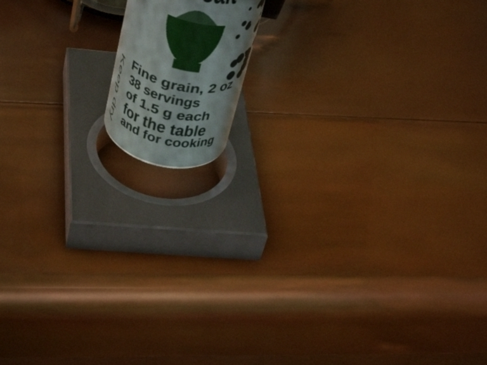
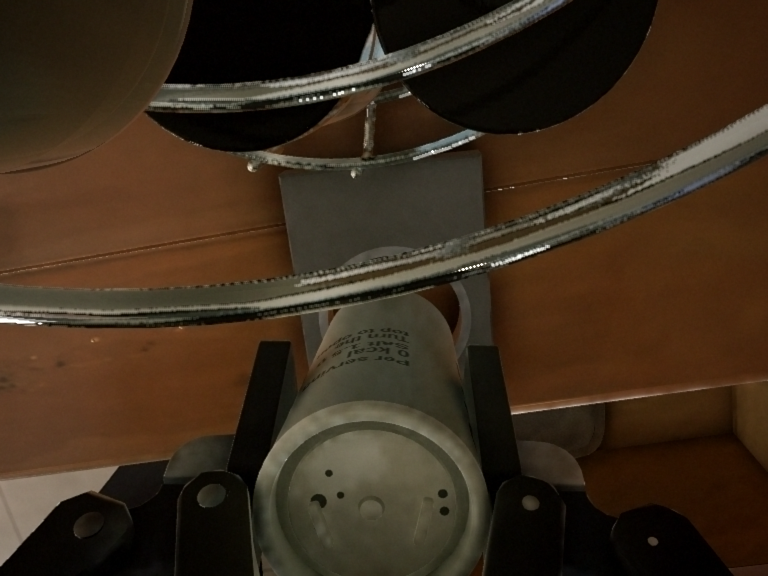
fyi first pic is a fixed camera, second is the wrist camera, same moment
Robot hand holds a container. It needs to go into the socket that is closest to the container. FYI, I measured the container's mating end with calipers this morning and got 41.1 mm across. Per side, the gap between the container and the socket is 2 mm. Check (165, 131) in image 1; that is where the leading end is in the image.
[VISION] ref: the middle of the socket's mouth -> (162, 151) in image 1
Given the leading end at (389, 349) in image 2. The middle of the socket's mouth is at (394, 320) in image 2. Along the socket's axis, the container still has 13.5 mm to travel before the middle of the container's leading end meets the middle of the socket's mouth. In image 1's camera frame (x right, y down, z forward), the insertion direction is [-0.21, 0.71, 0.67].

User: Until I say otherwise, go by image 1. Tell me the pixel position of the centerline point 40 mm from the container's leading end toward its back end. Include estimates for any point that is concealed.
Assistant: (189, 29)
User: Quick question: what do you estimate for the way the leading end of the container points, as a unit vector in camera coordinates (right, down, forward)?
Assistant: [-0.23, 0.77, 0.60]
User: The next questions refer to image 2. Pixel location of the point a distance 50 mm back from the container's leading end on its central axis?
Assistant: (383, 412)
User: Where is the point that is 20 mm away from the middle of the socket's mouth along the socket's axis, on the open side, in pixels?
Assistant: (391, 343)
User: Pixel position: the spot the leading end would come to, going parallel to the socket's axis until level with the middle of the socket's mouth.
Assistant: (391, 333)
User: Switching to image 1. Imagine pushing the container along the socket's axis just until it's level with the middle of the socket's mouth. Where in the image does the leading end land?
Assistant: (158, 160)
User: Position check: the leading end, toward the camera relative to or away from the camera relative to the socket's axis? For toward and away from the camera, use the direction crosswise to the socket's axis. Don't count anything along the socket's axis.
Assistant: Toward
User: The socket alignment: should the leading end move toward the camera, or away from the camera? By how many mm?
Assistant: Away, 5.0 mm
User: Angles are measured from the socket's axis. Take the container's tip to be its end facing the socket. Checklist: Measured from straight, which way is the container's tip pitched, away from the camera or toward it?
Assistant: The tip is pitched 6° toward the camera.
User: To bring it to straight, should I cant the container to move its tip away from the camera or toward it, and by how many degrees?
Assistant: Tip away from the camera, 6°
